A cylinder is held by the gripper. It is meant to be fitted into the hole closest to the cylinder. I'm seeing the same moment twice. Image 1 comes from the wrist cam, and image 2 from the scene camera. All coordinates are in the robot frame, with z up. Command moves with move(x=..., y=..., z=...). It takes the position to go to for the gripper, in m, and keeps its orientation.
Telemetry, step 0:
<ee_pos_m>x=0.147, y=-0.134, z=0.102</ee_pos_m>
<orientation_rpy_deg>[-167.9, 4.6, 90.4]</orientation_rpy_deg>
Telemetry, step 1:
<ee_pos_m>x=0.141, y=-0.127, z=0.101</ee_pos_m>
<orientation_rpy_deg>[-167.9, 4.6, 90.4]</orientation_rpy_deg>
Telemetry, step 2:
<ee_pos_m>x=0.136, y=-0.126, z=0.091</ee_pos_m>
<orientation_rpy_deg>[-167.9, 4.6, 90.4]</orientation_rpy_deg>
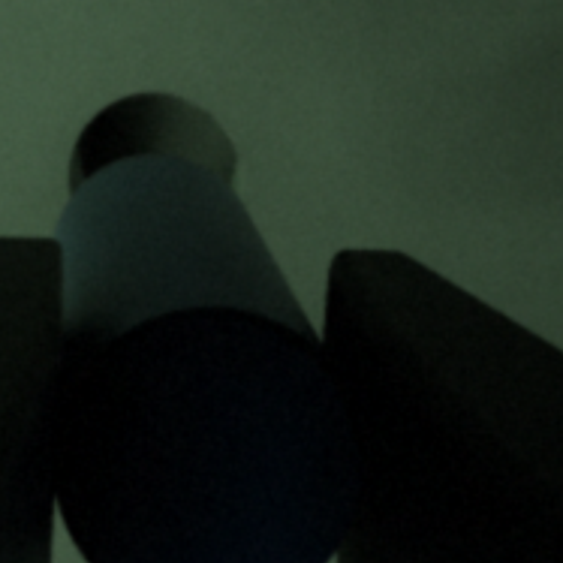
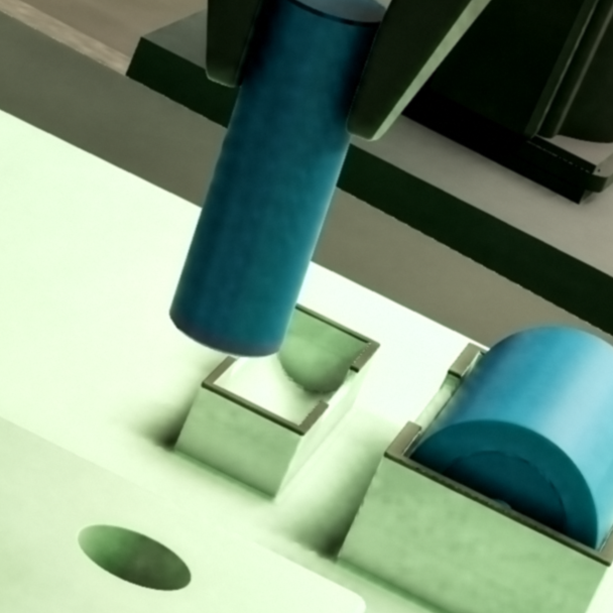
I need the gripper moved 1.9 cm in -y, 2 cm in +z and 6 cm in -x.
move(x=0.076, y=-0.145, z=0.111)

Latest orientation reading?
[-167.9, 4.6, 90.4]

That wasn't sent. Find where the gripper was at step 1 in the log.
x=0.141, y=-0.127, z=0.101
